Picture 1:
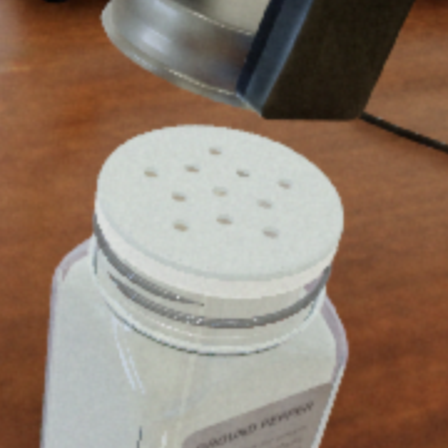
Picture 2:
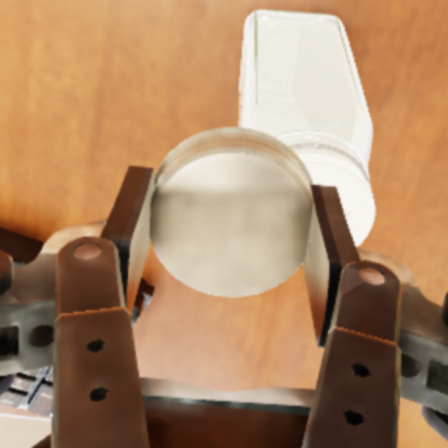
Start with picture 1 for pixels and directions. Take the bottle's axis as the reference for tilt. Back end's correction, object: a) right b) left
b

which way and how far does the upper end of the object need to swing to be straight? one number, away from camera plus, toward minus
-8°

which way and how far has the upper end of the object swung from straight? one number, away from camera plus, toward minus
+8°

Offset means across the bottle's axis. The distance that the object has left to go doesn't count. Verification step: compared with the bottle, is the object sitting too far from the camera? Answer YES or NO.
YES

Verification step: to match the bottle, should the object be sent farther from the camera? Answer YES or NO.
NO

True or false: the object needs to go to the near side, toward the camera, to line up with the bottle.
True

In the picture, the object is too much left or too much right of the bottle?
Too much left
